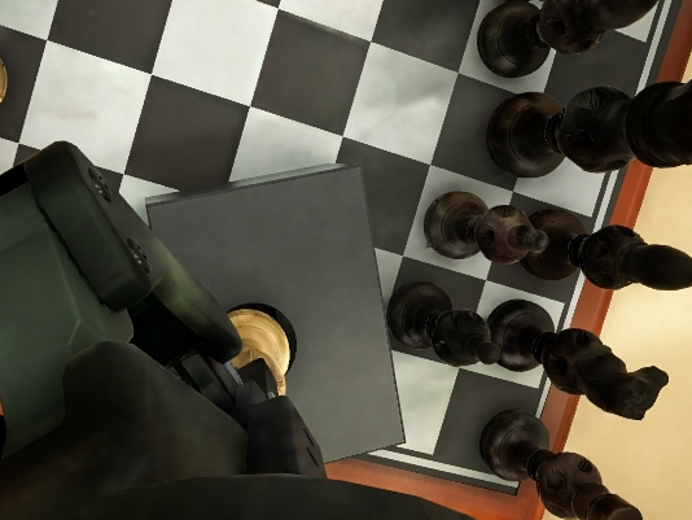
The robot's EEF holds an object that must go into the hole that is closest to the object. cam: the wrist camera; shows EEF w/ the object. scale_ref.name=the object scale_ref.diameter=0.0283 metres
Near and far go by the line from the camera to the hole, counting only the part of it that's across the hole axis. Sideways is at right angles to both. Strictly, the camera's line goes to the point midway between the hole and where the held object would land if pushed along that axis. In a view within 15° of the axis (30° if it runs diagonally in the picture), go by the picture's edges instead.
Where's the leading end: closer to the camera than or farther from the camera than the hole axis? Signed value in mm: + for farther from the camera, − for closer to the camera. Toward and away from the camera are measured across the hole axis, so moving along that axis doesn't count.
-1

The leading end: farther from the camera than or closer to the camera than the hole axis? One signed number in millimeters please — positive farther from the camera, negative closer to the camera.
-1

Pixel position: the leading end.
[246, 350]

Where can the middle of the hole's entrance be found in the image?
[252, 347]

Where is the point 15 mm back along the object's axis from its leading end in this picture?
[246, 361]

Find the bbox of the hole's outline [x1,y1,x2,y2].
[207, 302, 296, 391]

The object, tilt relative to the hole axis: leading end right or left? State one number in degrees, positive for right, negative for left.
6

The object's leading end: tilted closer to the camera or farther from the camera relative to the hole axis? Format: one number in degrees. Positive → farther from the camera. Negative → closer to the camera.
6
